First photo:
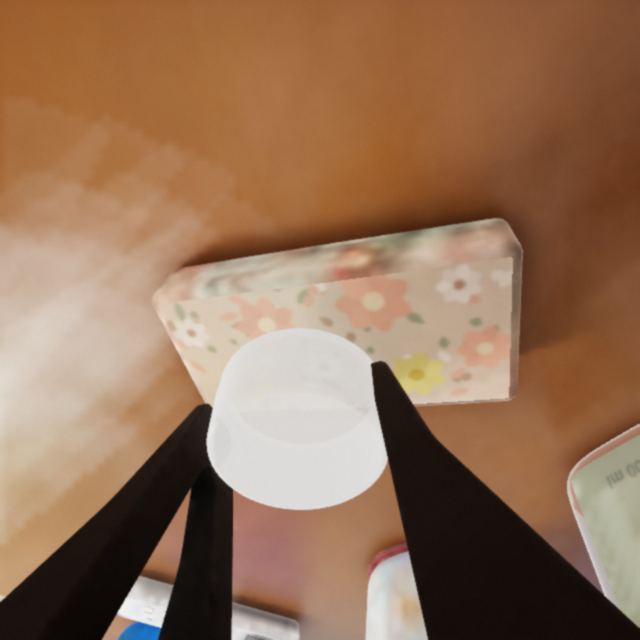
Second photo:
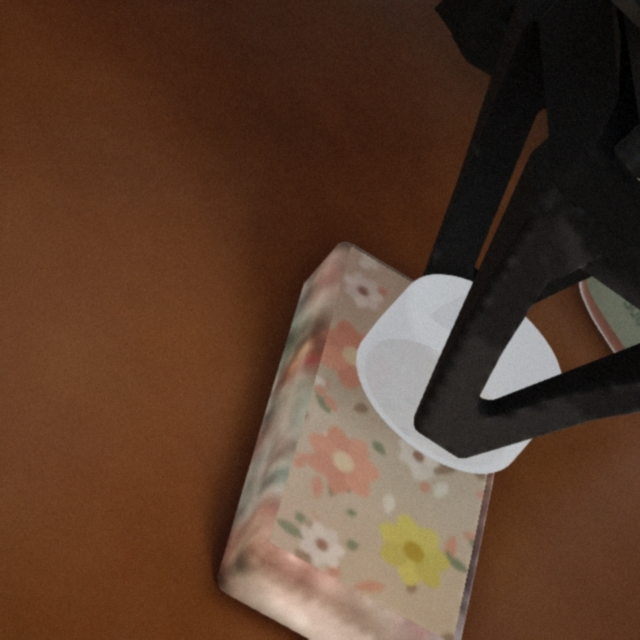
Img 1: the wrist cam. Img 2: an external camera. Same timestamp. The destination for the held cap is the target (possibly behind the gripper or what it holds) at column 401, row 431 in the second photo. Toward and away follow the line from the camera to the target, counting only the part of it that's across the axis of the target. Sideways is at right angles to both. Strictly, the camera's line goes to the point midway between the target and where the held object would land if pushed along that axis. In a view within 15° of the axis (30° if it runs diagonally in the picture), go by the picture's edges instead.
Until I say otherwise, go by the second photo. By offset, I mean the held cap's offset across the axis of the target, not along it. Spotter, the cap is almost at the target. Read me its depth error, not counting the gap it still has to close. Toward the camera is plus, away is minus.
+6 mm
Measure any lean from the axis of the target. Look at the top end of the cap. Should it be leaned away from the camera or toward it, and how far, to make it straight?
Toward the camera, 7 degrees
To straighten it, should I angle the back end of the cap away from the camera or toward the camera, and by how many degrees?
Toward the camera, 7 degrees
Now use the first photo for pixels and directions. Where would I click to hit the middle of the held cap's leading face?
[302, 394]
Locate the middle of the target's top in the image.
[334, 352]
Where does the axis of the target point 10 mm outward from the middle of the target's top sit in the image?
[330, 374]
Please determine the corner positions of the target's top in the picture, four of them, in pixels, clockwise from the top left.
[150, 301], [519, 248], [516, 402], [214, 419]
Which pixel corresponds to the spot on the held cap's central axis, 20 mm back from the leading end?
[298, 453]
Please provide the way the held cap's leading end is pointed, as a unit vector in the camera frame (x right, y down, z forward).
[0.01, -0.53, 0.85]
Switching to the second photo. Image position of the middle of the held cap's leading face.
[436, 401]
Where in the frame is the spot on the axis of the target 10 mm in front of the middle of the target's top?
[424, 408]
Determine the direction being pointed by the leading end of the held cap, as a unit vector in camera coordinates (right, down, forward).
[-0.51, 0.68, 0.53]
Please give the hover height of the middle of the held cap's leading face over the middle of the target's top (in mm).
19 mm
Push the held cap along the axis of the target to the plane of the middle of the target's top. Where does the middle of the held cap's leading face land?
[391, 446]
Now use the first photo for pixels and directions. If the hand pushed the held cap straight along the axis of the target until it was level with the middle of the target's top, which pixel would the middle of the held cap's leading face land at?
[313, 350]
